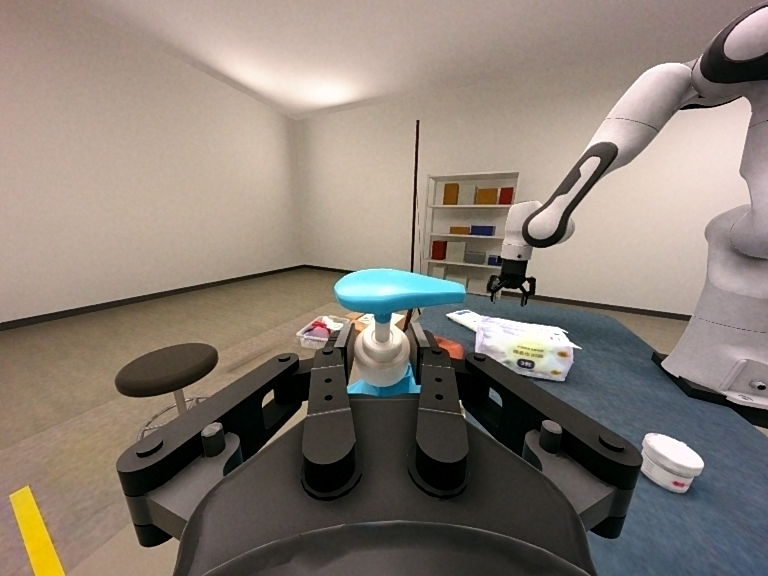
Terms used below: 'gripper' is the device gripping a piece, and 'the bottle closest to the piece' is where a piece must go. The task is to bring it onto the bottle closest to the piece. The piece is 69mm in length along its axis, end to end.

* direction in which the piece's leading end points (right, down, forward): [-0.02, 0.77, 0.64]

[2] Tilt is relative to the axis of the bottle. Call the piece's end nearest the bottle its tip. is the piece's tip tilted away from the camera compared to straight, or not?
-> yes

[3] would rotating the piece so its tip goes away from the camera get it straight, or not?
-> no
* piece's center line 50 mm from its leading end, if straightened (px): (384, 290)

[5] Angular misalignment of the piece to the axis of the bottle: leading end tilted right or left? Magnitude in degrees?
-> 0°

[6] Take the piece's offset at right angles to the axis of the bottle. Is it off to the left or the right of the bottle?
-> left

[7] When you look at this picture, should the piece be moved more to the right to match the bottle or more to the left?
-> right
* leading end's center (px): (381, 361)
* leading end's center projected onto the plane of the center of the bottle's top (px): (381, 378)
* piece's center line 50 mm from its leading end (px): (382, 308)
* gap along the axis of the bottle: 13.4 mm
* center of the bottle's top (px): (392, 367)

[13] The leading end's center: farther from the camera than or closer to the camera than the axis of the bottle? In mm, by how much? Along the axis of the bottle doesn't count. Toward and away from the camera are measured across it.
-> closer, 14.0 mm

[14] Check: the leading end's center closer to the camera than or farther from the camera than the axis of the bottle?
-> closer
